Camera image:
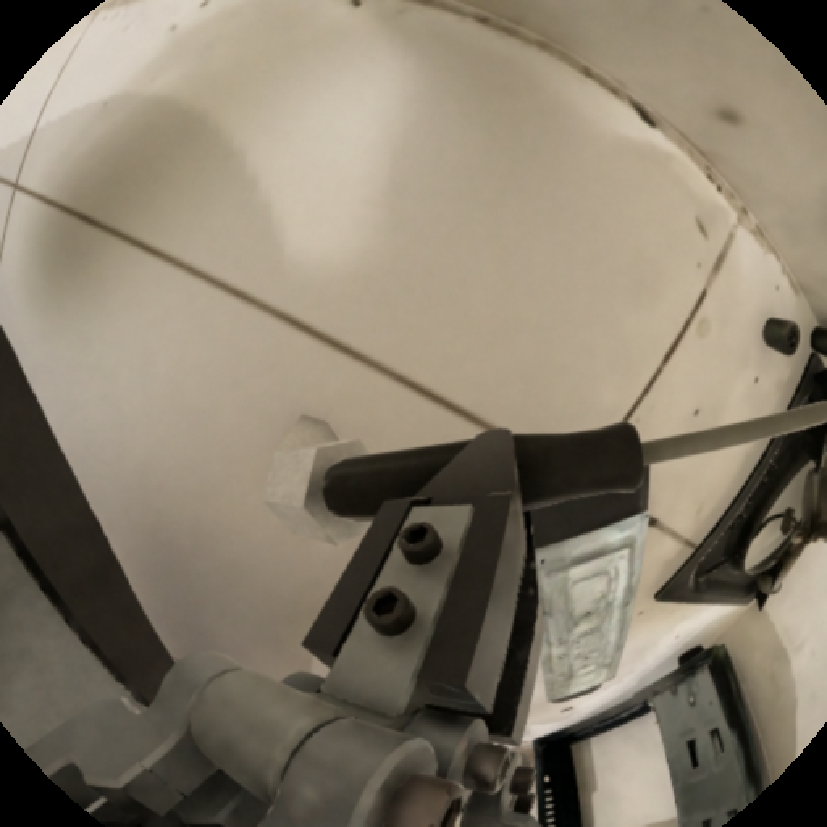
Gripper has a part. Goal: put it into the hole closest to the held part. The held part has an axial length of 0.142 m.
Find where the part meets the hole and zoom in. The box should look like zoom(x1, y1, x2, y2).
zoom(220, 280, 610, 670)
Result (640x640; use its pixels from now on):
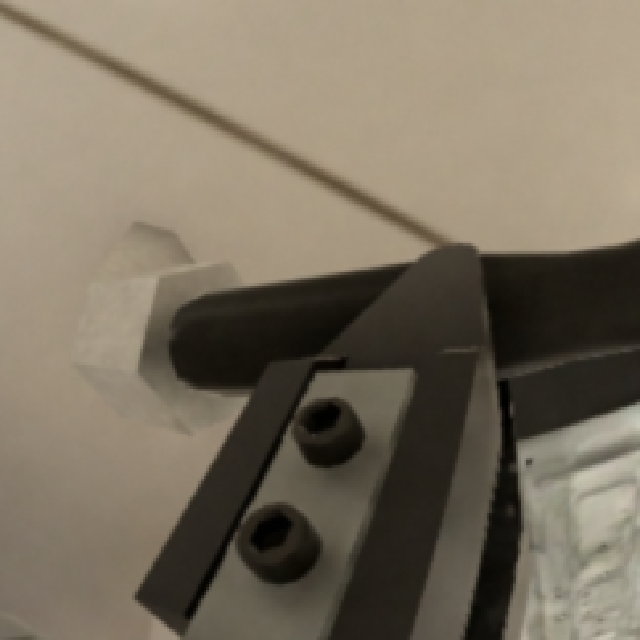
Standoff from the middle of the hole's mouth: 5.8 mm
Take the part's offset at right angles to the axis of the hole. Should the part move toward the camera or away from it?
away
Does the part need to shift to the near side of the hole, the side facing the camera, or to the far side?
far
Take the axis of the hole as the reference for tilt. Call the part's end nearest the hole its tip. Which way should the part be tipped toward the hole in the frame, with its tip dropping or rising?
rising
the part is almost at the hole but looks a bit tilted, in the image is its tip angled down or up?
its tip is angled down.
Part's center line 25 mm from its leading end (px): (317, 336)
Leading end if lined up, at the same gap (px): (230, 346)
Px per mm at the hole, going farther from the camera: 4.0
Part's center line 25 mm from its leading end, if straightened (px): (294, 349)
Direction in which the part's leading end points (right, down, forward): [-0.89, 0.17, 0.42]
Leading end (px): (192, 345)
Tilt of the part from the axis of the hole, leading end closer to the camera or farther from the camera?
Closer
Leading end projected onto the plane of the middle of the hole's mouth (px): (173, 345)
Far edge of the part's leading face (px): (219, 347)
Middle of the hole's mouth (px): (211, 345)
